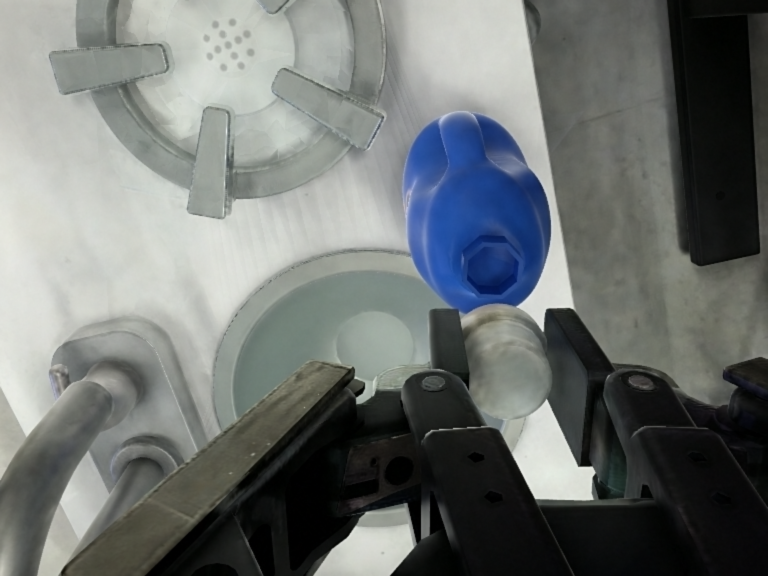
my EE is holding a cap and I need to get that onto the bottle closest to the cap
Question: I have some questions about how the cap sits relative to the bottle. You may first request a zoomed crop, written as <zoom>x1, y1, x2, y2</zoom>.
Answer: <zoom>350, 190, 640, 480</zoom>
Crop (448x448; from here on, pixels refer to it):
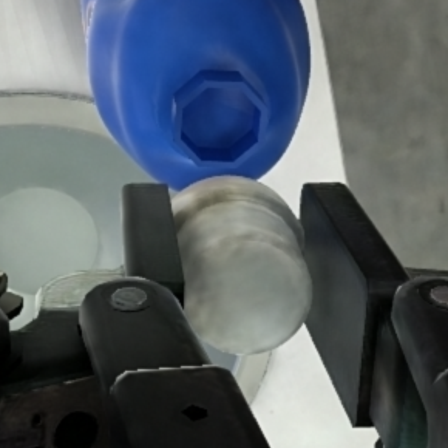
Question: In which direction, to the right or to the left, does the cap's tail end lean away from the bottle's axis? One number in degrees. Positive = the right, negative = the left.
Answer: 3
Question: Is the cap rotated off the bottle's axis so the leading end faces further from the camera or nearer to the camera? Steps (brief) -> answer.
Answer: Leading end at (225, 245)
20 mm back along its center line: (243, 287)
If it were straight, that would be at (241, 303)
The difference has a component of 14.2 px nearer to the camera
At about 5.86 px/mm, that's 14.2 / 5.86 = 2.4 mm
Its tail end leans asin(2.4 / 20) = 7° that way, so its leading end points further from the camera
Final answer: further
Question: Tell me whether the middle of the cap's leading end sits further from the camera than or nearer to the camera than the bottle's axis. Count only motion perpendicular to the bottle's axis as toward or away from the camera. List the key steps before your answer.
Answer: Leading end at (225, 245), bottle at (220, 125)
Gap along the axis ≈ 40.5 mm
Pushed straight on, it lands at (200, 158)
Its miss has a component of 24.9 px further from the camera
Scale that way ≈ 4.58 px/mm
Offset = 24.9 / 4.58 = 5.4 mm
Final answer: further
